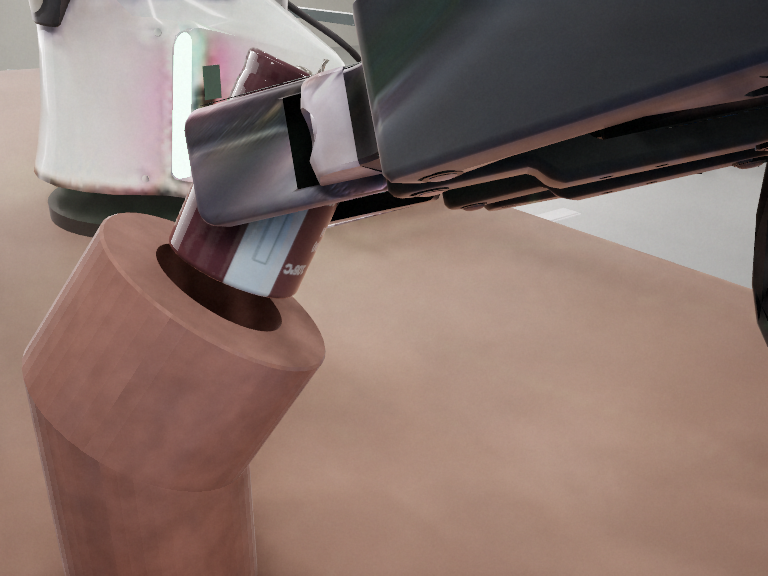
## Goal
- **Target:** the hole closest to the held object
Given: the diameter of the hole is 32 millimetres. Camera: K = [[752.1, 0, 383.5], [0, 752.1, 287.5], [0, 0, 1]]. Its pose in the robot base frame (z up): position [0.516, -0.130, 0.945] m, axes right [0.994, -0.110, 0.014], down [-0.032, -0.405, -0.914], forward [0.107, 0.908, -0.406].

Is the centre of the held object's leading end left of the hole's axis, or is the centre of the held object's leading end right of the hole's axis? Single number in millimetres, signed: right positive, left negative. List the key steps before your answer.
Leading end at (232, 268), hole at (221, 286)
Gap along the axis ≈ 5.1 mm
Pushed straight in, it lands at (220, 286)
Its miss has a component of 0.5 px left
Scale that way ≈ 4.53 px/mm
Offset = 0.5 / 4.53 = 0.1 mm
=> -0.1
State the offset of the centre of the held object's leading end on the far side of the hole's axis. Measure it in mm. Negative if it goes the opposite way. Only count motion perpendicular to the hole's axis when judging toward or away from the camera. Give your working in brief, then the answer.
Leading end at (232, 268), hole at (221, 286)
Gap along the axis ≈ 5.1 mm
Pushed straight in, it lands at (220, 286)
Its miss has a component of 0.0 px away from the camera
Scale that way ≈ 1.51 px/mm
Offset = 0.0 / 1.51 = 0.0 mm
=> 0.0
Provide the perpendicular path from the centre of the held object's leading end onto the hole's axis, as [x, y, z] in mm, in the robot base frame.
[0.1, 0.0, -0.1]
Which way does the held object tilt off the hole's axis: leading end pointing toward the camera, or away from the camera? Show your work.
If it were straight, the held object would be seen about 72° from end-on
It's seen about 75° from end-on
Its rear end leans 75 - 72 = 3° away from the camera, so its leading end points toward the camera
=> Toward
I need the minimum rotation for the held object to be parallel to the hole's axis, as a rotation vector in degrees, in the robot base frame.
[3, 8, -3]
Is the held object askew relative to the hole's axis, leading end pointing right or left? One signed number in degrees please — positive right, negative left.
9
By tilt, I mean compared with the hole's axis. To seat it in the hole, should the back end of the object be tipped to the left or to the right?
right
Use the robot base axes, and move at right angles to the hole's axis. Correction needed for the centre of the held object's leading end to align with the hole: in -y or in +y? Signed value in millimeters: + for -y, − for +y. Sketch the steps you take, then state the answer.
Move right ≈ 0.1 mm, along [0.82, -0.15, -0.56]
Move away from the camera ≈ 0.0 mm, along [0.09, 0.99, -0.13]
y: 0.1 × -0.15 + 0.0 × 0.99 = 0.0 mm
=> 0.0
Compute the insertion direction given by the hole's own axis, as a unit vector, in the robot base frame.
[-0.57, -0.05, -0.82]
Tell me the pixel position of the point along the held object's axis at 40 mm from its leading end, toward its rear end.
(307, 101)
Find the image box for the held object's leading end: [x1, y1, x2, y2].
[167, 236, 295, 300]
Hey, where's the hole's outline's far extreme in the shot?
(233, 267)
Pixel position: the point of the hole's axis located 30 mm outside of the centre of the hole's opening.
(294, 176)
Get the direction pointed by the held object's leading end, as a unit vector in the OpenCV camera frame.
[-0.44, 0.88, 0.20]
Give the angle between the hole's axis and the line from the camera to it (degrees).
70°
